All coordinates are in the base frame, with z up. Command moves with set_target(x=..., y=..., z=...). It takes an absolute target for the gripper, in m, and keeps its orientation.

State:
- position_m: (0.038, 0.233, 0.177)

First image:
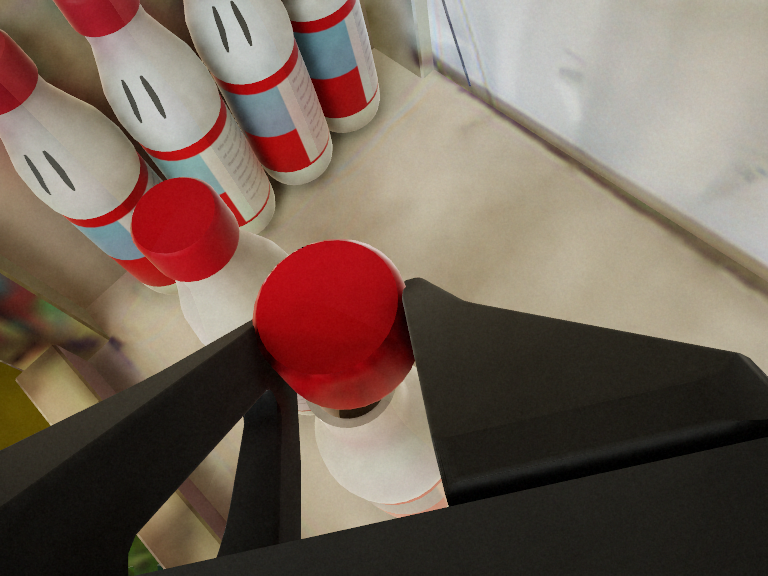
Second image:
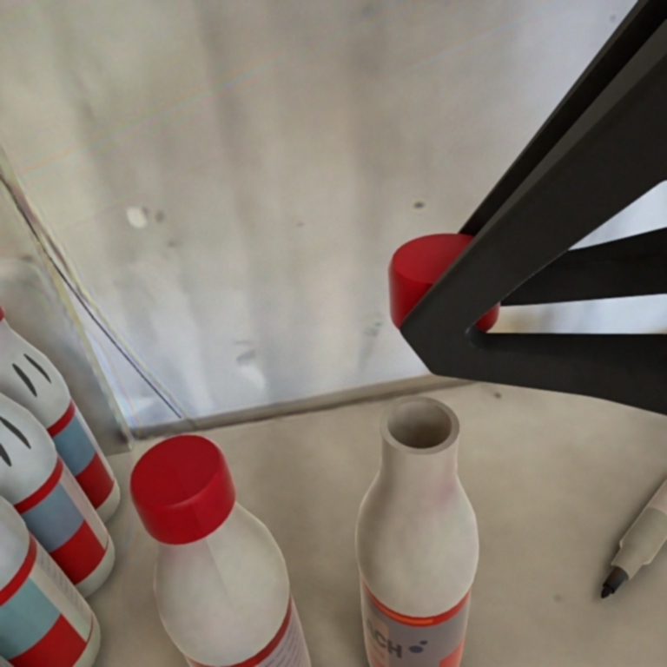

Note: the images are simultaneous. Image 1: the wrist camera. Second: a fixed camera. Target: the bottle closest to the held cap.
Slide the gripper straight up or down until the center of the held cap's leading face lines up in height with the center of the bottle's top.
set_target(x=0.038, y=0.233, z=0.143)

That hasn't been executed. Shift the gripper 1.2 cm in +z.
set_target(x=0.038, y=0.233, z=0.189)
